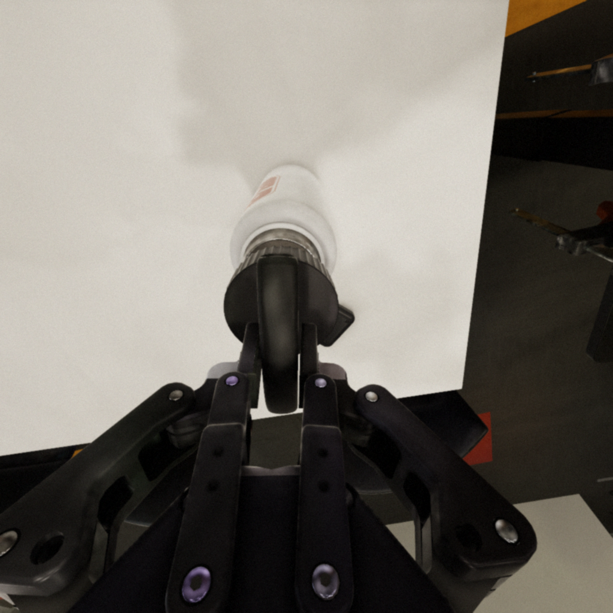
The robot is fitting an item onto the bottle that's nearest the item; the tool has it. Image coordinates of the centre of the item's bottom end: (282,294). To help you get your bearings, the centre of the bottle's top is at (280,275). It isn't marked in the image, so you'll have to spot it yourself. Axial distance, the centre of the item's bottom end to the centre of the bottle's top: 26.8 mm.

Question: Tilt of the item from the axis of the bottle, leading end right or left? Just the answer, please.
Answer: left

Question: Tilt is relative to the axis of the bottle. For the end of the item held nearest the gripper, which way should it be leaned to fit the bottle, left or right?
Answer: left

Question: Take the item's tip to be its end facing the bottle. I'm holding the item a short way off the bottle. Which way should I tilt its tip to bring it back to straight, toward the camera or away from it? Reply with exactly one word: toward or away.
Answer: toward

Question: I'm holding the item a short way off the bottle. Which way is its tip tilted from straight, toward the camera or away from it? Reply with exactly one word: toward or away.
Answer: away

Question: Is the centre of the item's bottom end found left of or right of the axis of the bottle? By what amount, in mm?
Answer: 2.8 mm right

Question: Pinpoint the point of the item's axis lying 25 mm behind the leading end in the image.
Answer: (281,314)

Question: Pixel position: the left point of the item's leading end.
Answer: (230,289)

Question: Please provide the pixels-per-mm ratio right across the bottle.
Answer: 1.4

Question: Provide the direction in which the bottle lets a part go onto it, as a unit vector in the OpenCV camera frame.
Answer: [-0.01, -0.55, 0.83]

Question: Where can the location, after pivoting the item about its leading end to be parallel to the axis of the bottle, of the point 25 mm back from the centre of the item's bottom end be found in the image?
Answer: (280,316)

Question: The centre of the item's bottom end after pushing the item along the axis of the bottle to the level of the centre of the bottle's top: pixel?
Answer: (284,276)
